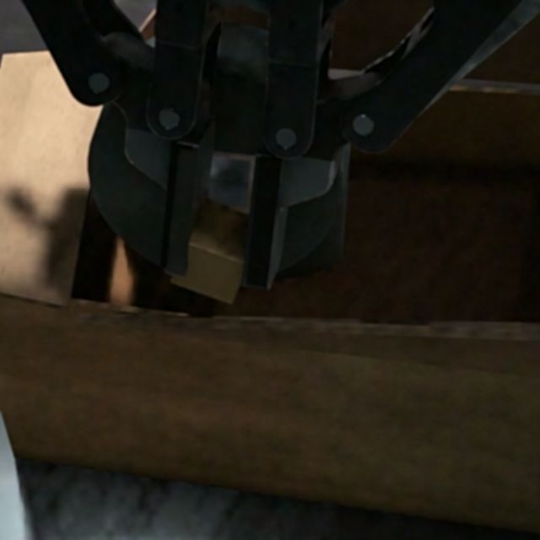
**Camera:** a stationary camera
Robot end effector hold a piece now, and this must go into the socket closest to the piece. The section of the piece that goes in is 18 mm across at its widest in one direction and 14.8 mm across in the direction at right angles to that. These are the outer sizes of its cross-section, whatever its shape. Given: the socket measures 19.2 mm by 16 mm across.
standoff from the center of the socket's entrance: 21 mm
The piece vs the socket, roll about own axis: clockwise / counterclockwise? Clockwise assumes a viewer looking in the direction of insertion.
clockwise
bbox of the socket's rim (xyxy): [178, 152, 250, 208]
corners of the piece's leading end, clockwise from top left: [201, 194], [264, 221], [247, 261], [185, 235]
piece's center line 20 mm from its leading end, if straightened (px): [213, 274]
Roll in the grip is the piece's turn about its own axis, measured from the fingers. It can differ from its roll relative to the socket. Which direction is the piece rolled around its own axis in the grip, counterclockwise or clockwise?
clockwise
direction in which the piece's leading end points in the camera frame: [0.23, -0.59, 0.77]
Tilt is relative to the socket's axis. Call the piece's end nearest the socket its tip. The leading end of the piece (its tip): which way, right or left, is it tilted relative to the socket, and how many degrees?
Right, 6°
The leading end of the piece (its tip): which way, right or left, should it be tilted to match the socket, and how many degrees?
Left, 6°
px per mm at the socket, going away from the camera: 3.0
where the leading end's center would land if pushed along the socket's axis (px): [235, 183]
